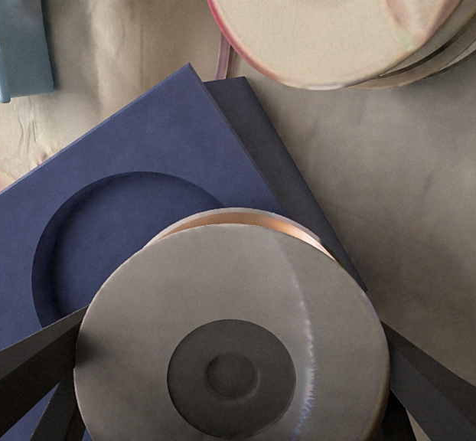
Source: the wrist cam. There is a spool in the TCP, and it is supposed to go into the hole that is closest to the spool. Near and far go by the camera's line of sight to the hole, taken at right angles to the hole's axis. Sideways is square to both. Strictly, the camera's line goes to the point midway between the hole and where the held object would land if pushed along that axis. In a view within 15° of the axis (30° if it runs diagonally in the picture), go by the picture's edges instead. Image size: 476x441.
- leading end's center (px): [237, 330]
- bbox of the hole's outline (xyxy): [32, 171, 256, 393]
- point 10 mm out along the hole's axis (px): [135, 292]
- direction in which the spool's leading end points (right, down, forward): [0.02, -0.16, 0.99]
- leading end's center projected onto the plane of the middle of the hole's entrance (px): [238, 312]
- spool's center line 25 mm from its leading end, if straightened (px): [233, 367]
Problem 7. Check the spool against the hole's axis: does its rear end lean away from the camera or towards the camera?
away
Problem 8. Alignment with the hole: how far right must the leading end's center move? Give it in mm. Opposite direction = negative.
-30.6
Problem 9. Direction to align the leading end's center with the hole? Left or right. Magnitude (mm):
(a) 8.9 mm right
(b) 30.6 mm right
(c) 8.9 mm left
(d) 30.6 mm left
d
